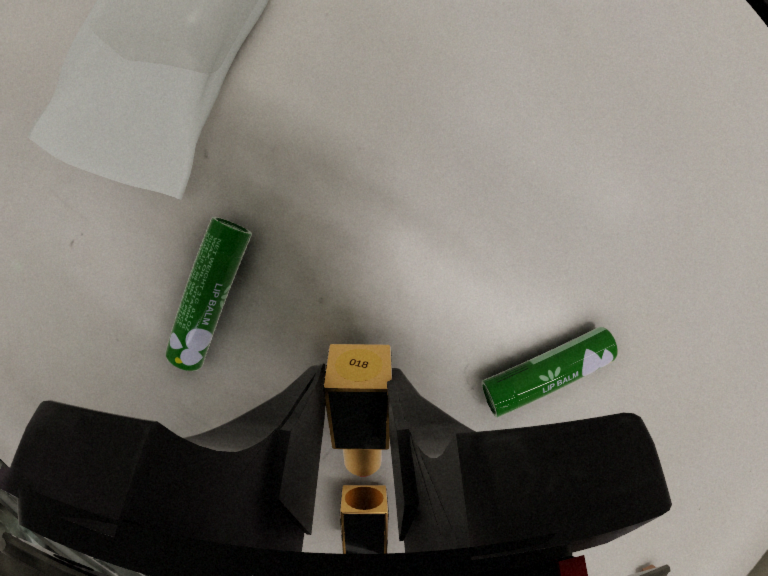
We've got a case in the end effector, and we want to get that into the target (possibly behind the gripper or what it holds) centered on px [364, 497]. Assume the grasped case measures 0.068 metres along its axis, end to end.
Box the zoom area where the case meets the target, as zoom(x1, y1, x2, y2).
zoom(200, 300, 460, 560)
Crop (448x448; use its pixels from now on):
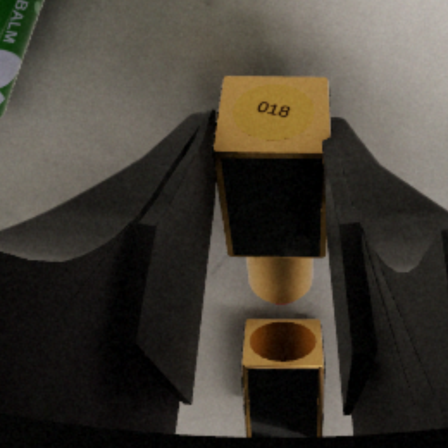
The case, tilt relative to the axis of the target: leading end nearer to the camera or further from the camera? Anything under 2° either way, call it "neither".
Further
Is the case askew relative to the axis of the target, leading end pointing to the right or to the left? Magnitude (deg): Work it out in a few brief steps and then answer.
Leading end at [281, 286]
50 mm back along its center line: [275, 169]
If it were straight, that would be at [279, 119]
The difference has a component of 3.7 px to the left
At about 4.27 px/mm, that's 3.7 / 4.27 = 0.9 mm
Its tail end leans asin(0.9 / 50) = 1° that way, so its leading end points to the right
=> Right, 1°
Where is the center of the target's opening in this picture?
[282, 340]
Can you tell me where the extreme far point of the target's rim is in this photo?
[282, 321]
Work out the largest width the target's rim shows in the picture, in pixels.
67 px
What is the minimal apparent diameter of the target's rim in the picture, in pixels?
40 px
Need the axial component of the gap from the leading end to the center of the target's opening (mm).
20.4 mm
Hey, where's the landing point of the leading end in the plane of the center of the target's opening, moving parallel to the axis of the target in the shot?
[281, 342]
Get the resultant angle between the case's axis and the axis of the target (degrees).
25°
